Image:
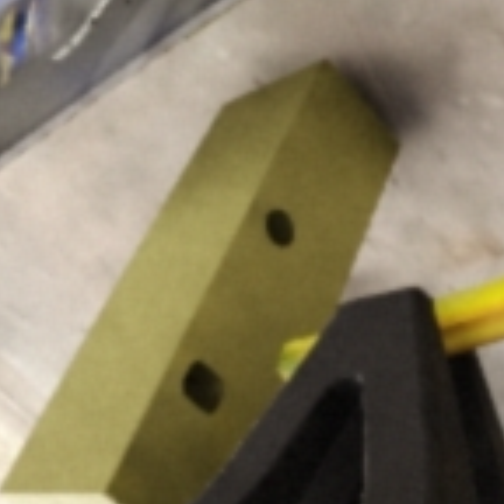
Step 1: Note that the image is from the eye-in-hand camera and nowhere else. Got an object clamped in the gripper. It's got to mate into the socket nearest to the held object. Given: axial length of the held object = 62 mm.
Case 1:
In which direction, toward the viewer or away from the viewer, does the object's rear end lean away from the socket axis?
Away
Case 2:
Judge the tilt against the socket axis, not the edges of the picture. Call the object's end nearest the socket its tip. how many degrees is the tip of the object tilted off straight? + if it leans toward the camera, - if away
+5.5°
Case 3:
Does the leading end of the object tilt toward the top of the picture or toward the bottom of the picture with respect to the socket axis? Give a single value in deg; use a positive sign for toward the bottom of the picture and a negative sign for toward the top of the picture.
3.7
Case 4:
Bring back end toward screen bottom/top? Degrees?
Toward screen bottom, 3.7°
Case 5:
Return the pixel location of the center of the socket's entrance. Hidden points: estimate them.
[204, 387]
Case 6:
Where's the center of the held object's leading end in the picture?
[291, 369]
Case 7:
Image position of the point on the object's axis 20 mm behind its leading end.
[397, 340]
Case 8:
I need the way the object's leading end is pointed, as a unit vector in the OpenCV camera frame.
[-0.81, 0.39, 0.44]
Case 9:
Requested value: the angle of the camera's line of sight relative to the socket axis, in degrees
40.8
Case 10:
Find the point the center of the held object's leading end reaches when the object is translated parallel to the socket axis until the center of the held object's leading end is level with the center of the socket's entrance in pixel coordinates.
[204, 384]
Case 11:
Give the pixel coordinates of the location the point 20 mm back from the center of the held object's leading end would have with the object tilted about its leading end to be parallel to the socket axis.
[391, 350]
